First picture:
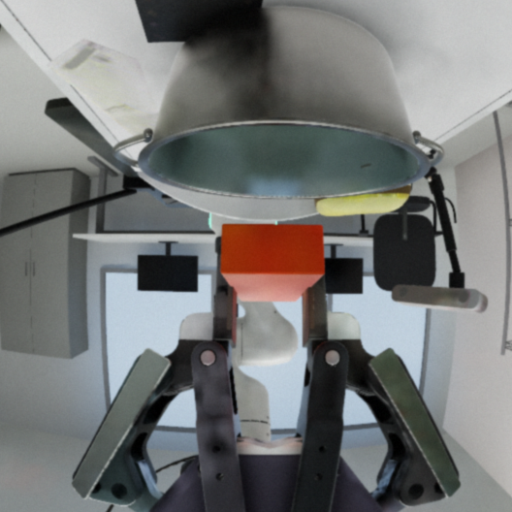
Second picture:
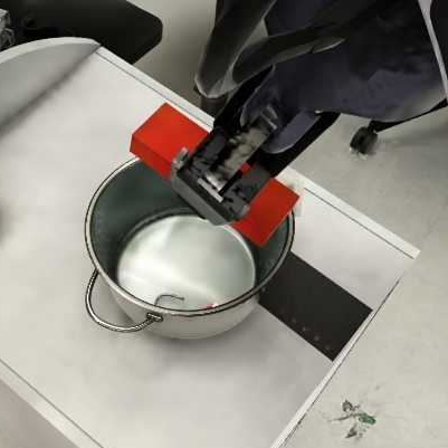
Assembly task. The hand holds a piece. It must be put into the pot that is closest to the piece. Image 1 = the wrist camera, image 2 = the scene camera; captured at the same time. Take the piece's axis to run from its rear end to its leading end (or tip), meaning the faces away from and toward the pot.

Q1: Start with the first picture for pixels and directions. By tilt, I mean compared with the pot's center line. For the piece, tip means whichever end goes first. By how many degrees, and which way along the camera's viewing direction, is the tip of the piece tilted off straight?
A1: 11.1° away from the camera
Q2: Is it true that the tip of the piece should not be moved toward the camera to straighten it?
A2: No
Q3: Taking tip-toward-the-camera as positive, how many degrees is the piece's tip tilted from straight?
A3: -11.1 degrees
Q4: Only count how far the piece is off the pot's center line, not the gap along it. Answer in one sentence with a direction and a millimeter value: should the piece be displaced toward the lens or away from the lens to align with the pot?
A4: It should be displaced 7.0 mm away from the lens.
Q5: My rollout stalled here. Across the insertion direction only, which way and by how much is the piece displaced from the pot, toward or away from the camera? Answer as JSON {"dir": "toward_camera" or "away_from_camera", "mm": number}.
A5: {"dir": "toward_camera", "mm": 7.0}
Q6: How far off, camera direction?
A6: 7.0 mm too close to the camera.
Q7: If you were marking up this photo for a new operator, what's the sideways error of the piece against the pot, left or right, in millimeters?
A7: Left, 5.5 mm
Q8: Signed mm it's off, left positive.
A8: 5.5 mm
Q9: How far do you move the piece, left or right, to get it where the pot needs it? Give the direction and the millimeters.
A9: 5.5 mm right
